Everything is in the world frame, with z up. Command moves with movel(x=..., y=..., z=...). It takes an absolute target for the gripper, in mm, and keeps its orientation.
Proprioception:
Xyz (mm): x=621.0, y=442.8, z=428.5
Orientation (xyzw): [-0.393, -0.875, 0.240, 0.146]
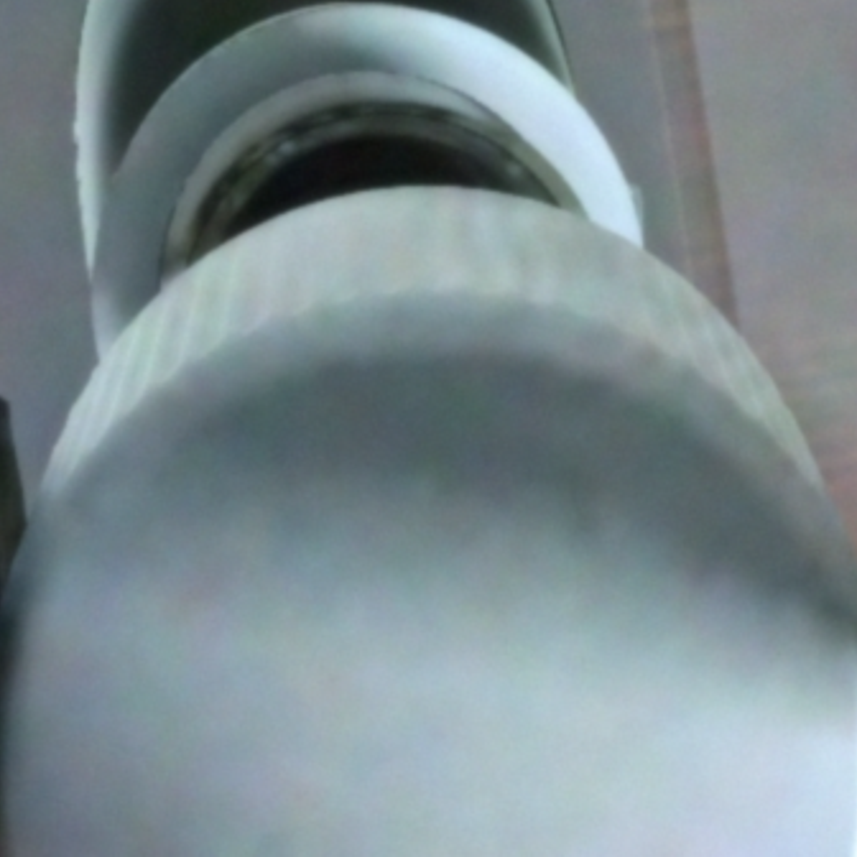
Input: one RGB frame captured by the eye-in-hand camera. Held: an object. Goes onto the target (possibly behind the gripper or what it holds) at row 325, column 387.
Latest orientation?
[-0.393, -0.875, 0.240, 0.146]
